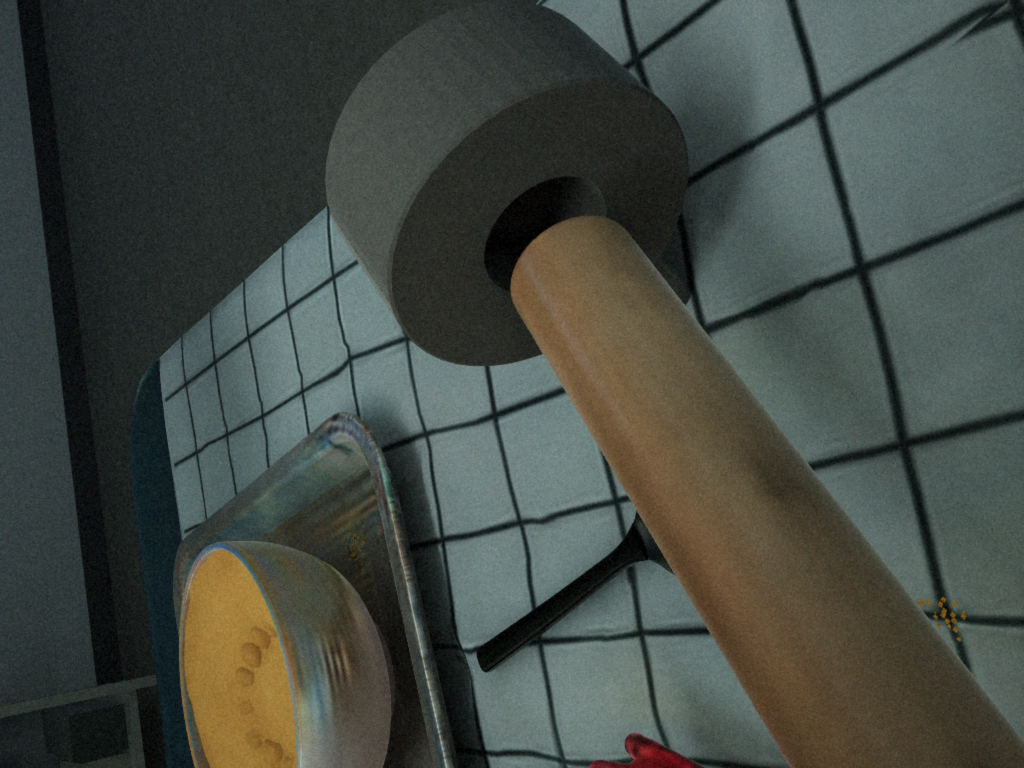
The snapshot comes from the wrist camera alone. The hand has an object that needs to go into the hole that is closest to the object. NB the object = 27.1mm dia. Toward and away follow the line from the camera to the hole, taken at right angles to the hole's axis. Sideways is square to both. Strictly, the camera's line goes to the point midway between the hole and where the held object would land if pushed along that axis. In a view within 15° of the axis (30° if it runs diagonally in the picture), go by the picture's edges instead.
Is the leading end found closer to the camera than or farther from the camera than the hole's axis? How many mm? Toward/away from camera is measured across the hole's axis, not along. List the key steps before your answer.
Leading end at (570, 269), hole at (546, 237)
Gap along the axis ≈ 14.8 mm
Pushed straight in, it lands at (535, 228)
Its miss has a component of 13.7 px closer to the camera
Scale that way ≈ 3.18 px/mm
Offset = 13.7 / 3.18 = 4.3 mm
Answer: closer, 4.3 mm
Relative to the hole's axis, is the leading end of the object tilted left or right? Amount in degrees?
right, 4°
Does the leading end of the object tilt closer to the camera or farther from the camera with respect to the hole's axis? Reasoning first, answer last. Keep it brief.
Leading end at (570, 269)
50 mm back along its center line: (686, 439)
If it were straight, that would be at (715, 438)
The difference has a component of 15.2 px closer to the camera
At about 2.77 px/mm, that's 15.2 / 2.77 = 5.5 mm
Its back end leans asin(5.5 / 50) = 6° that way, so its leading end points farther from the camera
Answer: farther
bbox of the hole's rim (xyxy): [484, 176, 606, 292]
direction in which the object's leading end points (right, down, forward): [-0.36, -0.65, 0.67]
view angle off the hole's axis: 48°
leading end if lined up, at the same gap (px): (581, 278)
